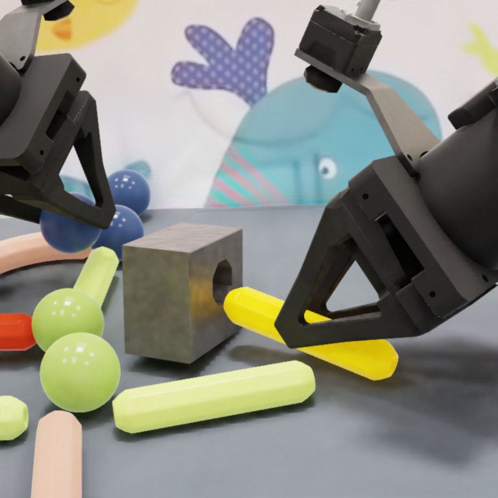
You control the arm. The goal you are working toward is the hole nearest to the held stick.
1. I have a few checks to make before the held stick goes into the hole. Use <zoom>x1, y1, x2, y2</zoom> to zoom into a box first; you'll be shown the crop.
<zoom>180, 220, 310, 350</zoom>
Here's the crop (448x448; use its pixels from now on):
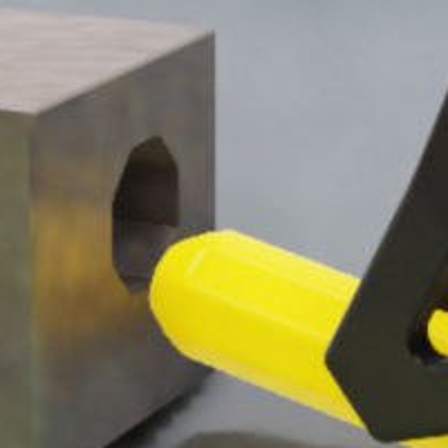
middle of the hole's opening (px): (145, 215)
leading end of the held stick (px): (169, 277)
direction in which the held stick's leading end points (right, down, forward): [-0.84, -0.31, 0.44]
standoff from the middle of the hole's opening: 4.2 mm
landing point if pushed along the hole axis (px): (143, 274)
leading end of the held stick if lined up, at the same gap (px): (172, 218)
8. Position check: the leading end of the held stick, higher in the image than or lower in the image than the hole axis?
lower
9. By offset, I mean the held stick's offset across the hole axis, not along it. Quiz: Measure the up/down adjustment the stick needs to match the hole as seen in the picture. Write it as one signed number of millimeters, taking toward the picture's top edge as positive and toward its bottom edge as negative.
+8.4 mm
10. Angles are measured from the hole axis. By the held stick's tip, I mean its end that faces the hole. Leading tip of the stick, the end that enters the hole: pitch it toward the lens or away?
Toward the lens
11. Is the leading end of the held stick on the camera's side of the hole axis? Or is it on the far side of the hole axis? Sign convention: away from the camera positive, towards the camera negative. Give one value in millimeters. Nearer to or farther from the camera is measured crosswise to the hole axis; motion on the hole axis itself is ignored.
+1.7
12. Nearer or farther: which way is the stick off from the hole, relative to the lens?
Farther
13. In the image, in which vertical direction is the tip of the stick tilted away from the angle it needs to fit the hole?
Up
